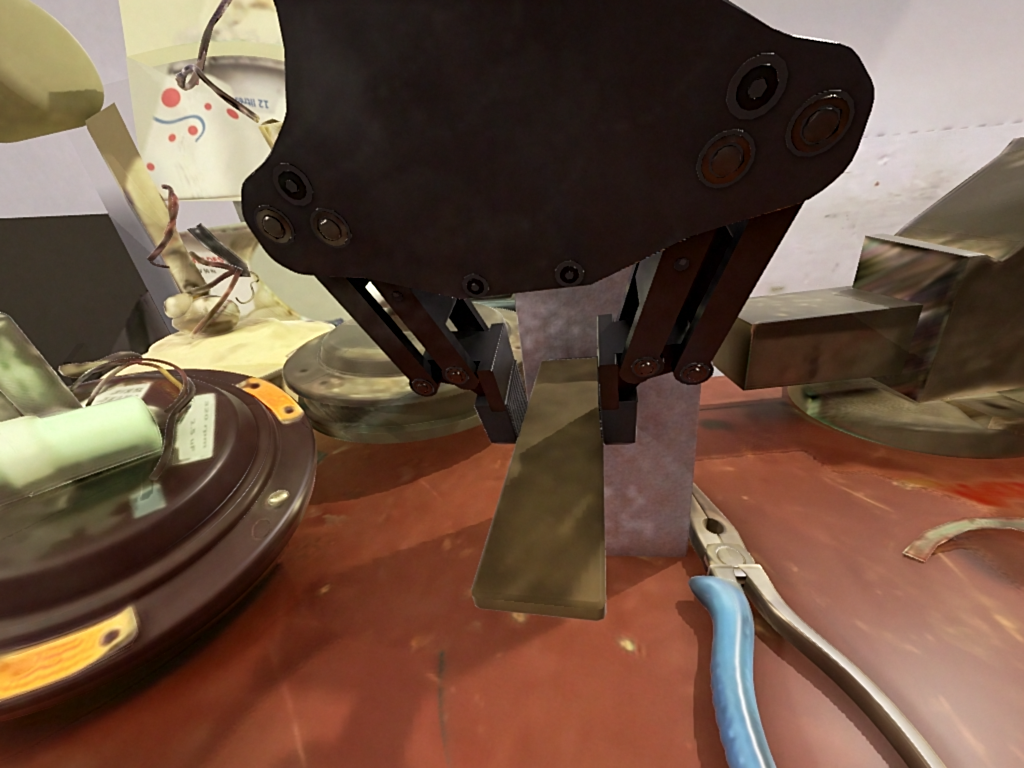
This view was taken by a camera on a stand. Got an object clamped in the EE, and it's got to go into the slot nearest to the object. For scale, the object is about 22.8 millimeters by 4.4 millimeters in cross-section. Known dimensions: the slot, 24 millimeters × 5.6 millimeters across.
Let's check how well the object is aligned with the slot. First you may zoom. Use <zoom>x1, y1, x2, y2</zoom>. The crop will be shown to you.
<zoom>440, 320, 680, 560</zoom>
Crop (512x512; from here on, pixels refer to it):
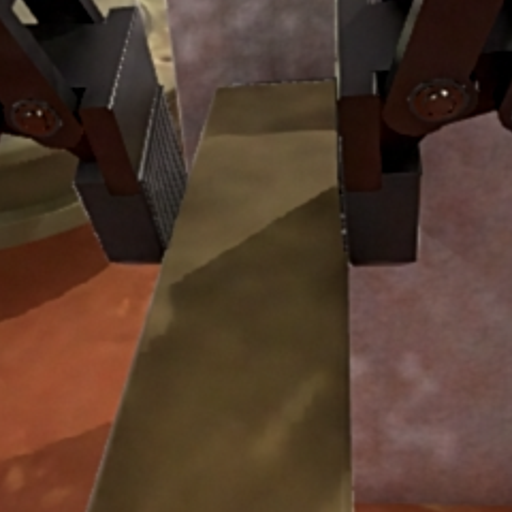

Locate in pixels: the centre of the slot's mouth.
[297, 93]

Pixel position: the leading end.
[279, 92]

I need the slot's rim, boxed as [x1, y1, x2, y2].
[229, 74, 366, 111]

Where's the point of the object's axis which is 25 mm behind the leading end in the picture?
[269, 162]

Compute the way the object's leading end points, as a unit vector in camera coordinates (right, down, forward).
[0.19, -0.47, 0.86]

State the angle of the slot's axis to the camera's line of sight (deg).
23

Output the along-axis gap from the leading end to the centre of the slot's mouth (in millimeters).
3.1

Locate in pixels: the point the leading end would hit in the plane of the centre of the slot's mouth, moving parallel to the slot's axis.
[279, 86]

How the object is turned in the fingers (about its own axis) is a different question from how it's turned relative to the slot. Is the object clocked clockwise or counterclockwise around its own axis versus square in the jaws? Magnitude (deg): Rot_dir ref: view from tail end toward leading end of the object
1 degree clockwise

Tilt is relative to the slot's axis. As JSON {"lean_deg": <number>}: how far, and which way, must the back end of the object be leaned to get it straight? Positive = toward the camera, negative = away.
{"lean_deg": 2}

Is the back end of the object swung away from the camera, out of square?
Yes

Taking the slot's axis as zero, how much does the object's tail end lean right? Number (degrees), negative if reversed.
-3

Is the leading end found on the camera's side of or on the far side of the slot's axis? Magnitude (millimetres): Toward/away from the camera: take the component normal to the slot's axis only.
1.6 mm to the camera's side
